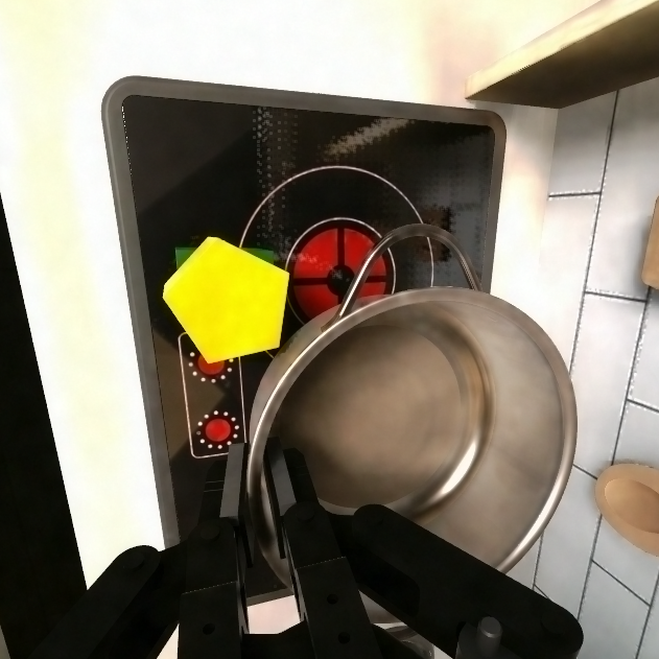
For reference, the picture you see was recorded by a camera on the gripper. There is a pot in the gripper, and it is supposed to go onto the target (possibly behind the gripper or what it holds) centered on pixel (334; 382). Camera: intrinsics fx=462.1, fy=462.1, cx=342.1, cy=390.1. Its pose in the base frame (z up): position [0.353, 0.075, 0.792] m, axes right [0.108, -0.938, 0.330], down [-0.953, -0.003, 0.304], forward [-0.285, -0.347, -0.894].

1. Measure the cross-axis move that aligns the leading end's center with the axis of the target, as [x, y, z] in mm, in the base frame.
[-0.1, -0.7, 0.0]
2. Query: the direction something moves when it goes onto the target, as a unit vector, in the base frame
[0.00, 0.00, -1.00]
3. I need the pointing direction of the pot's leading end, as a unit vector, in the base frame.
[-0.04, -0.05, -1.00]
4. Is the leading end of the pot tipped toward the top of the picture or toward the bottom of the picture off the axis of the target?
Down
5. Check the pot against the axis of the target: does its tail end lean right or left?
Left
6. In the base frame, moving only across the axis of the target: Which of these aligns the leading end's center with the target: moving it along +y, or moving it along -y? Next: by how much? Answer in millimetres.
-y, 0.7 mm
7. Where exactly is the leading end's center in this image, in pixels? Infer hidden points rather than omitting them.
(374, 420)
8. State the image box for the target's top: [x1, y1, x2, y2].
[119, 93, 496, 612]
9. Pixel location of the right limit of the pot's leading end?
(473, 408)
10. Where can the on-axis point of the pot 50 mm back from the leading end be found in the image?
(426, 468)
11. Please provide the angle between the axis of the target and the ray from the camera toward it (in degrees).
25 deg
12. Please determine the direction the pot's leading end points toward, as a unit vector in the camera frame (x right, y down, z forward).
[-0.29, -0.26, 0.92]
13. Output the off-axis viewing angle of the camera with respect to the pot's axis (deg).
29 deg
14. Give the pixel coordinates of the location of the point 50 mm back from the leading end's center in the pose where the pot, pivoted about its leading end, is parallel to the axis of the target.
(431, 473)
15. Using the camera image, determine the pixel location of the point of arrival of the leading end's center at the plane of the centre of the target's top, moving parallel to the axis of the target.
(333, 382)
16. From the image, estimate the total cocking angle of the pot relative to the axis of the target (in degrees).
4 deg
